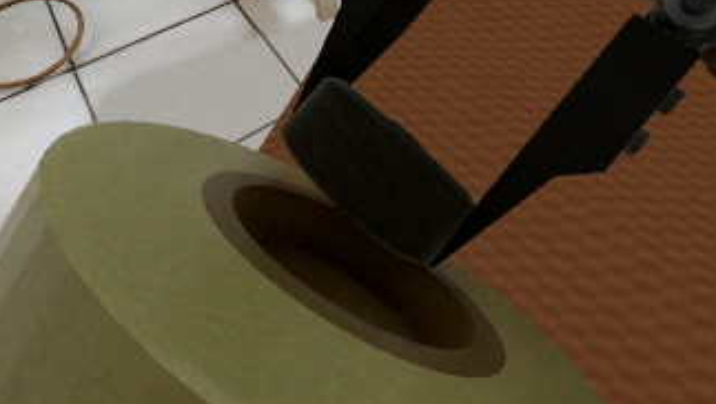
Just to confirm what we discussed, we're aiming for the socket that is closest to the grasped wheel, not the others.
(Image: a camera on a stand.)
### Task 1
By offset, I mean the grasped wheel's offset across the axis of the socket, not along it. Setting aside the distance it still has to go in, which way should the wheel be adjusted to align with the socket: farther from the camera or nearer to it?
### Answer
Nearer
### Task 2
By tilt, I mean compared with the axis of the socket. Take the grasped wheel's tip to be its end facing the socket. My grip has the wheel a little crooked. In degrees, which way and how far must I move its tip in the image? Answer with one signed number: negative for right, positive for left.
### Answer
-12°
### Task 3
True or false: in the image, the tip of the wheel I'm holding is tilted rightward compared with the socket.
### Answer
False
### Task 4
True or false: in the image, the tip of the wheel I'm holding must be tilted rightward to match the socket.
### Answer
True
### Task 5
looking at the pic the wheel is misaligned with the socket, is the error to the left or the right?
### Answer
to the left
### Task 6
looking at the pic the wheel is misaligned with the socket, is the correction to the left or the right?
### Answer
to the right
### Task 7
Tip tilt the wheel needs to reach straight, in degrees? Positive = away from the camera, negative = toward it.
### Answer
+2°
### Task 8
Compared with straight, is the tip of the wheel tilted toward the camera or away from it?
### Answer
The tip is tilted 2° toward the camera.
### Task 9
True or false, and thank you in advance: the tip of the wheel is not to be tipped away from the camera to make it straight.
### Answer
False
